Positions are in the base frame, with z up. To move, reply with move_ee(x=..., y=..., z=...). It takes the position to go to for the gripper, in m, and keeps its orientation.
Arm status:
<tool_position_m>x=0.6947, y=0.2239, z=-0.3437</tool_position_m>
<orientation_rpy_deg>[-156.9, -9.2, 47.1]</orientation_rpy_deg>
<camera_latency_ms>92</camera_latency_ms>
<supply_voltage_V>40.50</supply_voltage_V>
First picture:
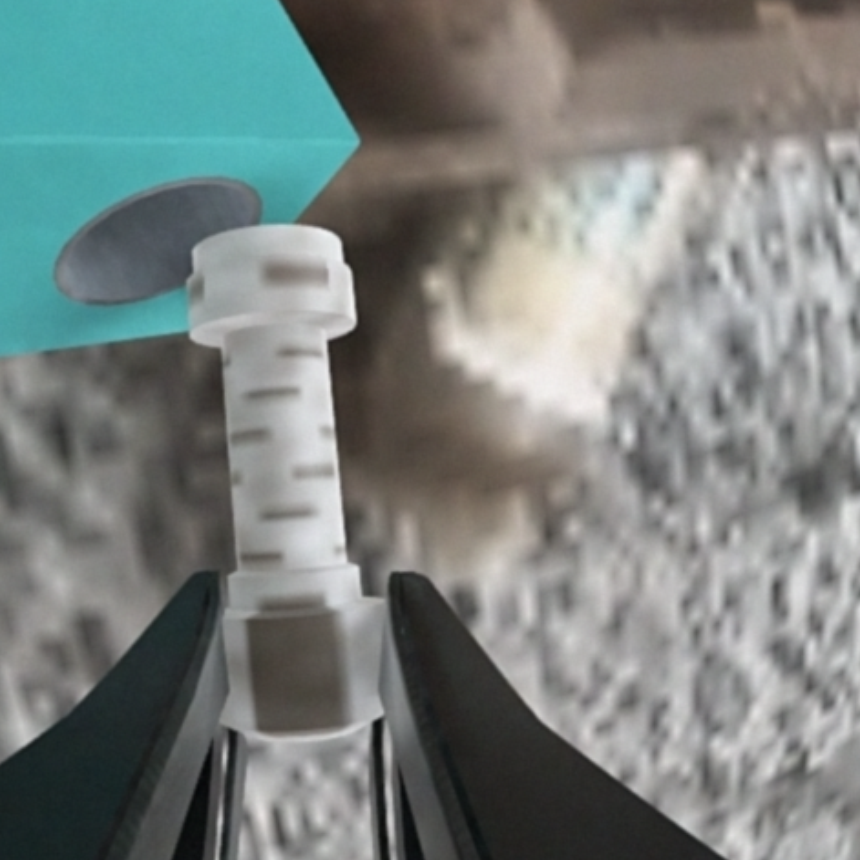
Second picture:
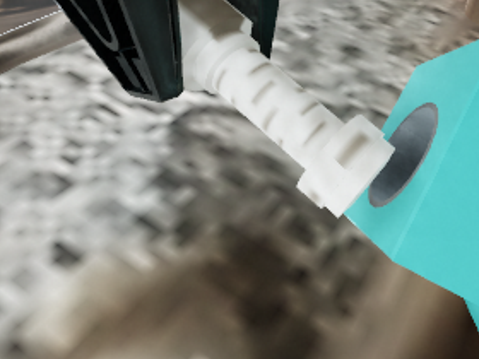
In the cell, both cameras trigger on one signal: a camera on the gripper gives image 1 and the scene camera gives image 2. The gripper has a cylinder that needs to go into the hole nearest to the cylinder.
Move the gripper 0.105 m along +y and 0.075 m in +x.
move_ee(x=0.7697, y=0.3289, z=-0.3437)

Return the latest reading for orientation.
[-156.9, -9.2, 47.1]
